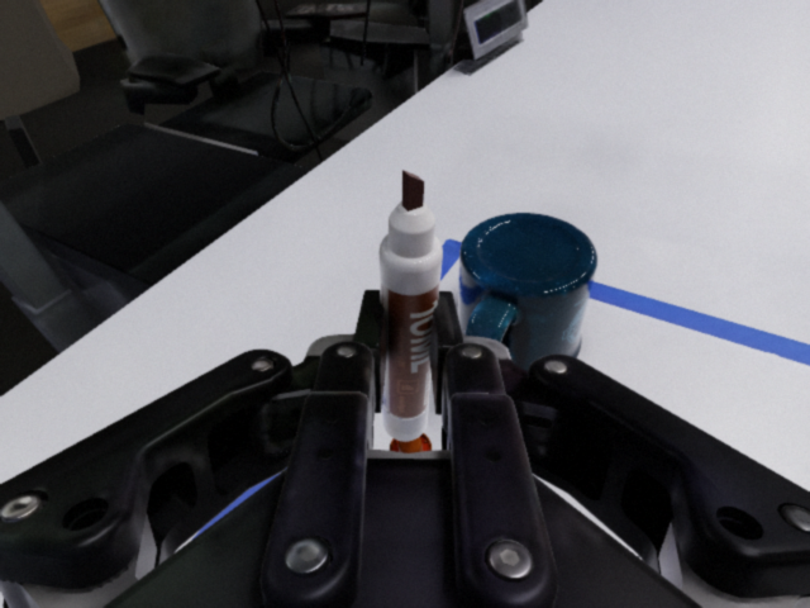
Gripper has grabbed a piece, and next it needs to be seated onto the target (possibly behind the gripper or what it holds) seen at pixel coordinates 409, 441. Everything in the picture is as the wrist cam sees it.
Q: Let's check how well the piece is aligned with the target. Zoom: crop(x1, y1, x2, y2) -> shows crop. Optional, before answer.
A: crop(320, 320, 470, 470)
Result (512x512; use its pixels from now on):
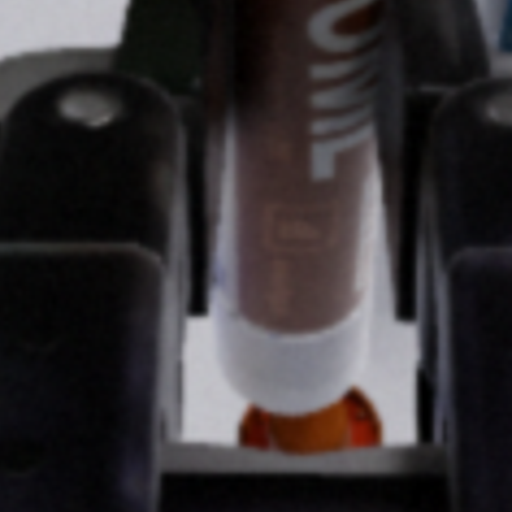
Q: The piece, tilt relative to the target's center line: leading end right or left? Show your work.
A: Leading end at [291, 346]
50 mm back along its center line: [300, 77]
If it were straight, that would be at [252, 63]
The difference has a component of 45.8 px right
At about 10.32 px/mm, that's 45.8 / 10.32 = 4.4 mm
Its top leans asin(4.4 / 50) = 5° that way, so its leading end points left
So: Left
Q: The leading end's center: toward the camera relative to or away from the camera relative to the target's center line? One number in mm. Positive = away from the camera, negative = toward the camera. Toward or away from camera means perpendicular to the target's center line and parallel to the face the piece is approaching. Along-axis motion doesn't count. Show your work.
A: Leading end at [291, 346], target at [306, 414]
Gap along the axis ≈ 18.5 mm
Pushed straight on, it lands at [302, 426]
Its miss has a component of 11.5 px toward the camera
Scale that way ≈ 7.12 px/mm
Offset = 11.5 / 7.12 = 1.6 mm
So: -1.6
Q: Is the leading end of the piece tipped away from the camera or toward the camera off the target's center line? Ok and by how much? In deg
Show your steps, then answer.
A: If it were straight, the piece would be seen about 33° from end-on
It's seen about 30° from end-on
Its top leans 33 - 30 = 3° toward the camera, so its leading end points away from the camera
So: 3 degrees away
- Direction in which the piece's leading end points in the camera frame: [-0.02, 0.69, 0.72]
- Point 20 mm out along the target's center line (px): [295, 326]
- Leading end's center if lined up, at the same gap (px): [295, 333]
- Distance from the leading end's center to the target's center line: 1.8 mm
